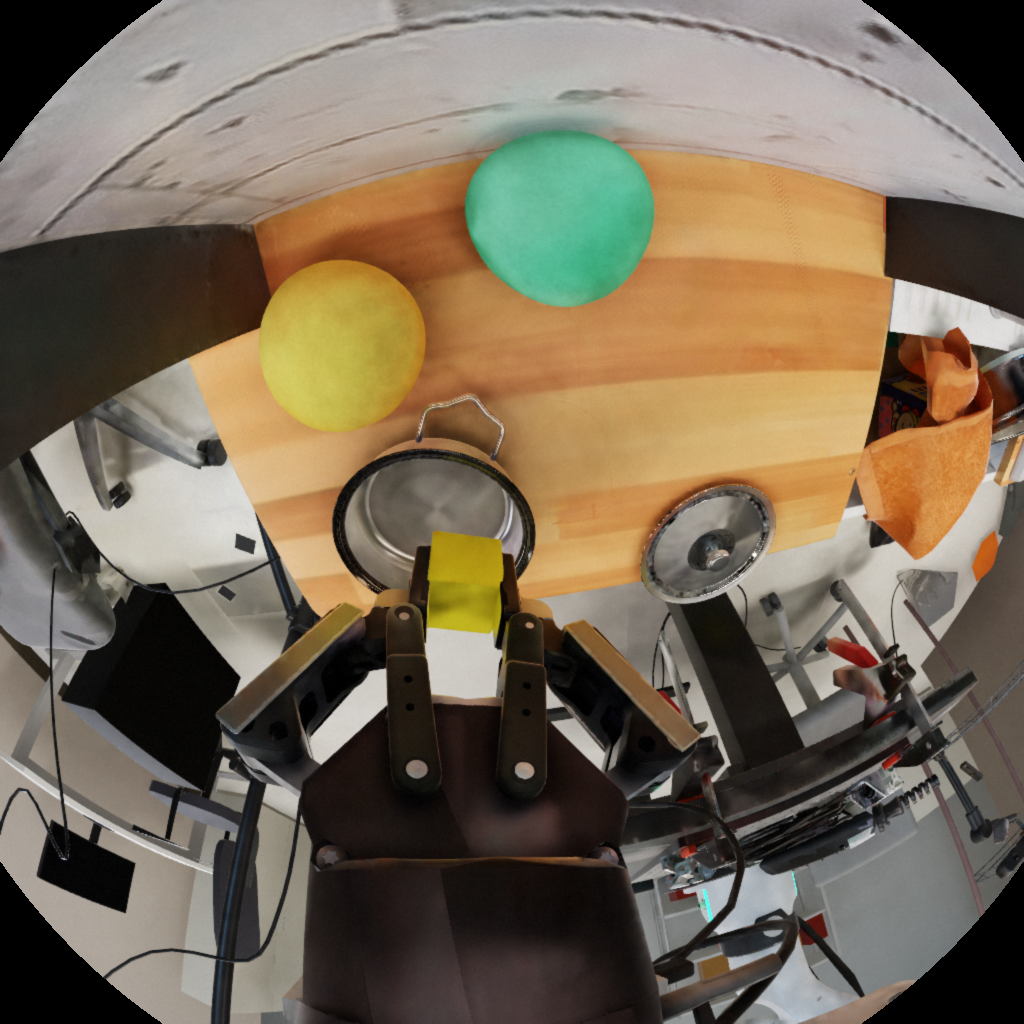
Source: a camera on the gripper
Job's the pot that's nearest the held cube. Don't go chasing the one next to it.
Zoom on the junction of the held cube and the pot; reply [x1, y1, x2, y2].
[290, 230, 770, 710]
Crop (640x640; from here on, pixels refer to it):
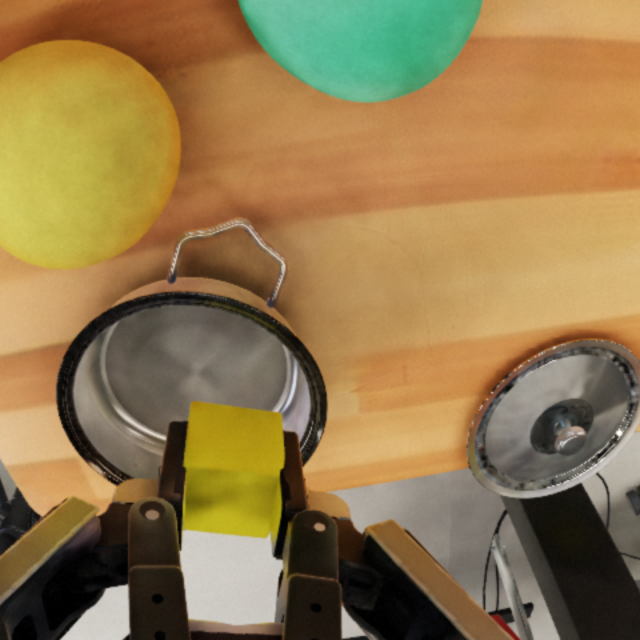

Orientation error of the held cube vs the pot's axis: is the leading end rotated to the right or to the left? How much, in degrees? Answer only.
0°

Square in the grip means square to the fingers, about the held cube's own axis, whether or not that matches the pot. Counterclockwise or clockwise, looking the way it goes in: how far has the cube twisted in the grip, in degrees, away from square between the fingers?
clockwise, 3 degrees

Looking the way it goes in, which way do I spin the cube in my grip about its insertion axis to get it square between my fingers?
Counterclockwise

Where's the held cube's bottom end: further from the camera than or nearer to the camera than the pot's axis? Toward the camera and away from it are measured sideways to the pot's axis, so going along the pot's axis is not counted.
Nearer

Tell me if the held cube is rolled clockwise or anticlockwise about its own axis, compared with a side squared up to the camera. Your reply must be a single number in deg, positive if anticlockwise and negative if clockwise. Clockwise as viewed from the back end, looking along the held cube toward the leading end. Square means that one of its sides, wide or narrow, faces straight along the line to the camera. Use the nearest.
-7

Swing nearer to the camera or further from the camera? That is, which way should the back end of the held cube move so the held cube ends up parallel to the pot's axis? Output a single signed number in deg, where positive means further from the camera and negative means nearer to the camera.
-1

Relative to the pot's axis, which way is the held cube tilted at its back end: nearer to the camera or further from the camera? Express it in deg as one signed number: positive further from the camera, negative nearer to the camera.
1

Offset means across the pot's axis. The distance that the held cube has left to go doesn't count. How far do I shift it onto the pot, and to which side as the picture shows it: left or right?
14.6 mm to the left

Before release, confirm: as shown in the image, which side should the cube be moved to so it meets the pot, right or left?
Left

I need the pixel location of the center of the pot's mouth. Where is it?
(189,416)

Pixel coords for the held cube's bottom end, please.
(230,438)

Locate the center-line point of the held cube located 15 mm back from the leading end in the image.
(229,471)

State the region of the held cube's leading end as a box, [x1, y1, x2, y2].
[182, 398, 282, 474]

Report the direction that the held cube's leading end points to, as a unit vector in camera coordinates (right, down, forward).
[-0.07, -0.59, 0.80]

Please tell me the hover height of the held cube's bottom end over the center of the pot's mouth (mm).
18.8

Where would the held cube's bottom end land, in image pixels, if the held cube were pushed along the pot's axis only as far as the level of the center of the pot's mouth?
(231,403)

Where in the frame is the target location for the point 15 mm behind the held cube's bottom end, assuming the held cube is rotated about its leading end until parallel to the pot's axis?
(229,470)
